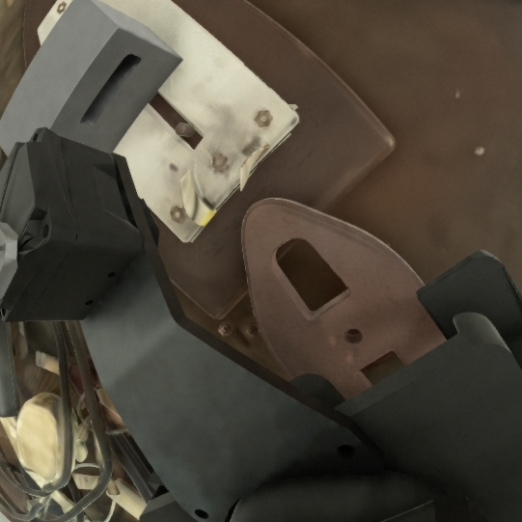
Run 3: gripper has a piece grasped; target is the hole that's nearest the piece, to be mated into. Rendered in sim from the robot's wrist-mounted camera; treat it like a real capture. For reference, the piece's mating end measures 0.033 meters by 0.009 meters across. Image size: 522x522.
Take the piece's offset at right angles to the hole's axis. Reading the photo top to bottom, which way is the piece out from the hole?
Toward the top

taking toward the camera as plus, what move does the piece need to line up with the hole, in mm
+18.7 mm

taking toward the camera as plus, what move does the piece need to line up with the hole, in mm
+18.7 mm

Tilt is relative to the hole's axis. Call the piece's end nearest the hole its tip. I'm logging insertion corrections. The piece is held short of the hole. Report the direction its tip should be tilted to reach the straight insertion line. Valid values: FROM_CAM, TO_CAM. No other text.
FROM_CAM

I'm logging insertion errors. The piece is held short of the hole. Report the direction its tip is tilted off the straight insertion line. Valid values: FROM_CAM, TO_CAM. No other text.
TO_CAM

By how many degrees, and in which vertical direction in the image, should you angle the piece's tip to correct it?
7° down

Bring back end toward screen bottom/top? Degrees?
Toward screen top, 7°

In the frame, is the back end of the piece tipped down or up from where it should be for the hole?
down
